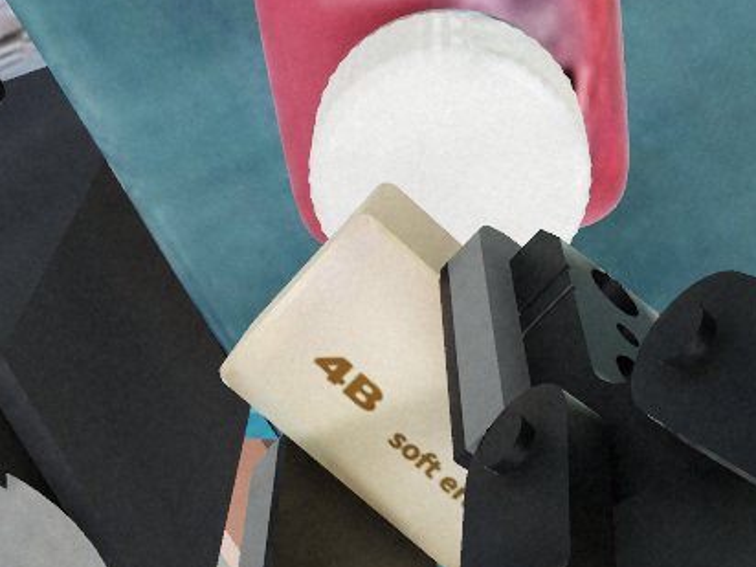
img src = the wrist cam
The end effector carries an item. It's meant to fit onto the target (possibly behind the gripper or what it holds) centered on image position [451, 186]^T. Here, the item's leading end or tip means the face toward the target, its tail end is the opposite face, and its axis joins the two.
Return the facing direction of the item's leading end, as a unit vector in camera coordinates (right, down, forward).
[0.10, -0.37, 0.92]
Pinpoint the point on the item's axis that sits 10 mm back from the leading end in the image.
[438, 415]
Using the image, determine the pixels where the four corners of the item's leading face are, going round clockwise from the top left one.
[386, 176], [661, 424], [508, 557], [241, 330]
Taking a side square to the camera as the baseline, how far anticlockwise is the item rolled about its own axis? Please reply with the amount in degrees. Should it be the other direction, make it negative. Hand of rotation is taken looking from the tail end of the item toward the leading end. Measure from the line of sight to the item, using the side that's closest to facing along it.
-25
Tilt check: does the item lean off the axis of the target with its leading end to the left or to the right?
right
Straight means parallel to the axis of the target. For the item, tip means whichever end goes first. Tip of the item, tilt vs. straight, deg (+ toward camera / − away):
-7°
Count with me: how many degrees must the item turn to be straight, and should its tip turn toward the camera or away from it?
7 degrees, toward the camera.
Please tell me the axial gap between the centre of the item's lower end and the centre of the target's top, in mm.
37 mm
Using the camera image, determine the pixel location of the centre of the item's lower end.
[450, 377]
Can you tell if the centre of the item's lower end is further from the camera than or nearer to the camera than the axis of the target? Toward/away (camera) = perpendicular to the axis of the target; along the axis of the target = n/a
further
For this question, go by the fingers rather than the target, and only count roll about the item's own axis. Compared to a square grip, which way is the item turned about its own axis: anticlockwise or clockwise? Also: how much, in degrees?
clockwise, 1 degree
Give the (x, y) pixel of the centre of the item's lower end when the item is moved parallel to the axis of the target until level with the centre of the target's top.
[448, 239]
